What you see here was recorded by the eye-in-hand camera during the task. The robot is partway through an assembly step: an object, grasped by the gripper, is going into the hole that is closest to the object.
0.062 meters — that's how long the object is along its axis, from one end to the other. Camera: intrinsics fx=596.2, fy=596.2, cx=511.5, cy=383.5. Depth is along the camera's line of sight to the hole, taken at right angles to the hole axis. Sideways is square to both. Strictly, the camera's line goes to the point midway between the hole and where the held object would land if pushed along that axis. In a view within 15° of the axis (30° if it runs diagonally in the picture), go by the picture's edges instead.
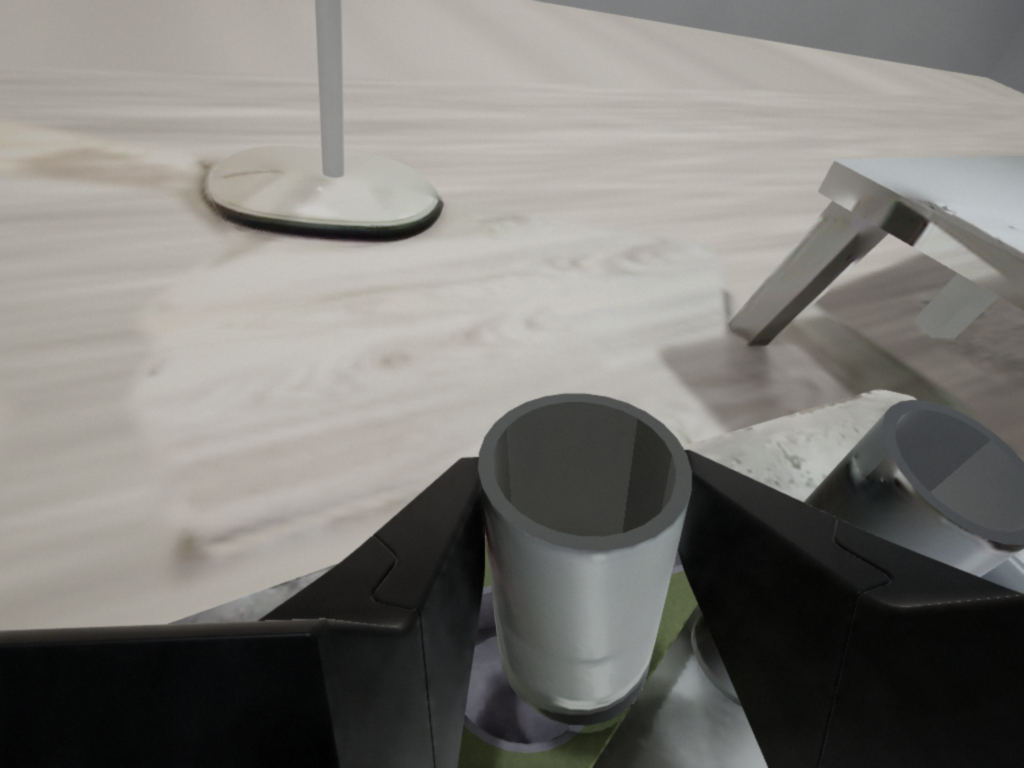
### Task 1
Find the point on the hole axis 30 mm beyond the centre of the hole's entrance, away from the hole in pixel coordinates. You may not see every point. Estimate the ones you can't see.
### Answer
(544,596)

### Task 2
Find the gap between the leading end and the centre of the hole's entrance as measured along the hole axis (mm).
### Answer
8

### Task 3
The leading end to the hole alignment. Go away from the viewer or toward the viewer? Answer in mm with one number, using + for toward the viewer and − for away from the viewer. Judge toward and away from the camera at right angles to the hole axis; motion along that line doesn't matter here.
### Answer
5

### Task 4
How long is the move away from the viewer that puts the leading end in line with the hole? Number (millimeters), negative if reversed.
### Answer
-5

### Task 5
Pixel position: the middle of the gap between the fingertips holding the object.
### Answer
(562,481)

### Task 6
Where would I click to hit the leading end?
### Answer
(572,646)

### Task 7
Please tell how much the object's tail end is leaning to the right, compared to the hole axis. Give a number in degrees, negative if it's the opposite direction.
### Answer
-11.6

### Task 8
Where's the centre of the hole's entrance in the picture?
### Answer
(518,659)

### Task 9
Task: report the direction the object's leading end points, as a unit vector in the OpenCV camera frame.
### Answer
[0.04, 0.76, 0.65]

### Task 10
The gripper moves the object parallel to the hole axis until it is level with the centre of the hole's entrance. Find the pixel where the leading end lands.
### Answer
(564,661)

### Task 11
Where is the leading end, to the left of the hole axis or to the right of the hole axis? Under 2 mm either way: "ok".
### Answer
Right
